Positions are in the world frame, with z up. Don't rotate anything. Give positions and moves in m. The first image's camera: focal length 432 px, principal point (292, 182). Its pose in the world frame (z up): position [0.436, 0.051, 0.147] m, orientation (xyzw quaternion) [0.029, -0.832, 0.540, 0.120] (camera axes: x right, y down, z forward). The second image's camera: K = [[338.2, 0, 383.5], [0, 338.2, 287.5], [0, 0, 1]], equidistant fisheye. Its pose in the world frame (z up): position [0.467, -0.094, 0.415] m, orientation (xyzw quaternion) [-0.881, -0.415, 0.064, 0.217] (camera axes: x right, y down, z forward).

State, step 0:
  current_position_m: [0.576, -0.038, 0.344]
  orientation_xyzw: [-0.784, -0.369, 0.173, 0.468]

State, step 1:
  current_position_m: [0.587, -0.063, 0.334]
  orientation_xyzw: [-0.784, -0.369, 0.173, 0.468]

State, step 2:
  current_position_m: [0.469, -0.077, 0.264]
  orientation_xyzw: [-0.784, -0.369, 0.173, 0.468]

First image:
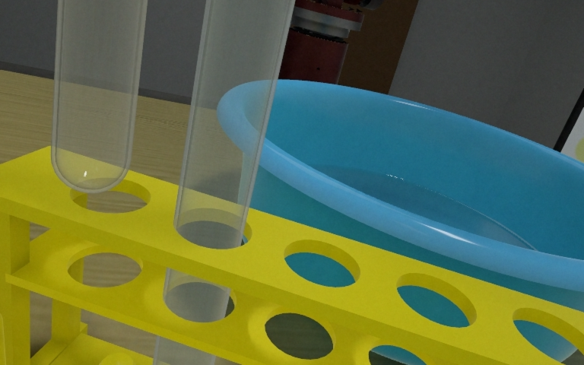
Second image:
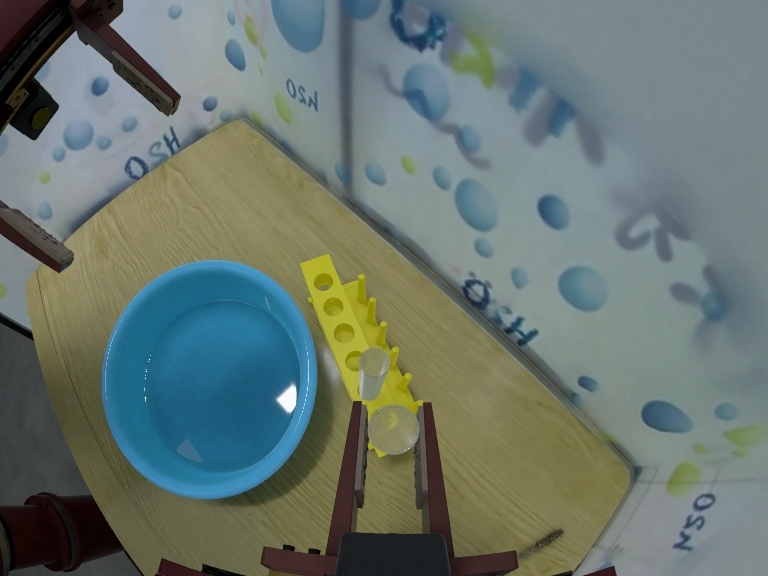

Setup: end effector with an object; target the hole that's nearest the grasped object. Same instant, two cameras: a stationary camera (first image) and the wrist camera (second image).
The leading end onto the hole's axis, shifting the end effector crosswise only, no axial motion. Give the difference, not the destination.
[-0.005, -0.005, 0.000]
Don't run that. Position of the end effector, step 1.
[0.587, -0.063, 0.334]
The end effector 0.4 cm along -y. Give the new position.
[0.469, -0.081, 0.264]
